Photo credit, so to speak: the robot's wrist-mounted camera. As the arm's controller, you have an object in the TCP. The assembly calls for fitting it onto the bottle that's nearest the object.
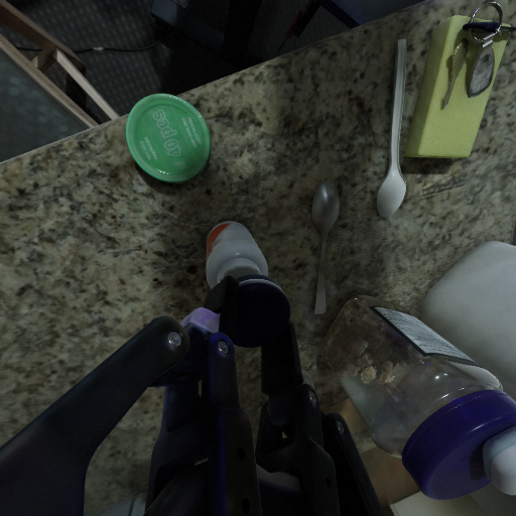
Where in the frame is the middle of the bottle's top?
[241, 286]

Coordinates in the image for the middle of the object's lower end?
[251, 304]

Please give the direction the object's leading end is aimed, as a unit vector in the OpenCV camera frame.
[-0.20, -0.38, 0.91]

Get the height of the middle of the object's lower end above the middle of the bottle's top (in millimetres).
34.4 mm

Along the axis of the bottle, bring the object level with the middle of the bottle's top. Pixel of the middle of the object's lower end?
[243, 278]

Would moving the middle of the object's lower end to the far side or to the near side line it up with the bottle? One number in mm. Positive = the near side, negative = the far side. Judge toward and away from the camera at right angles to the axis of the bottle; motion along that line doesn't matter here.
-6.6

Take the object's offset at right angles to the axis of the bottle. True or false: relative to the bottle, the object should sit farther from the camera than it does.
True

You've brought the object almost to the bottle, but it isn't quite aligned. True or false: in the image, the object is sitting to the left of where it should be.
False

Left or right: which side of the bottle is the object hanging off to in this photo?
right
